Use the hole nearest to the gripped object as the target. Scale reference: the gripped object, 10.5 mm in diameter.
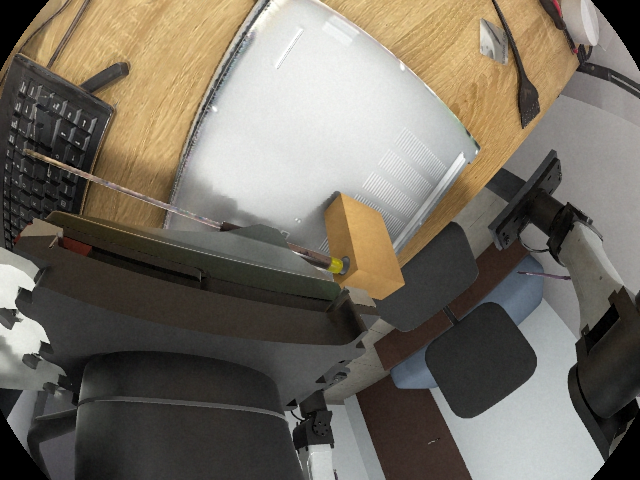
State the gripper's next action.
Shift the gripped object 1.8 mm toward the top of the picture and 3.2 mm nearer to the camera. Then guide it straight in.
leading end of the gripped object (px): [339, 267]
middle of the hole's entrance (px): [343, 265]
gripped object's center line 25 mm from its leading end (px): [310, 257]
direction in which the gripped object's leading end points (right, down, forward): [0.82, 0.31, 0.47]
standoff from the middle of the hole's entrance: 0.9 mm
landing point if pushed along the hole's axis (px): [340, 267]
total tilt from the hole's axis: 1 degree
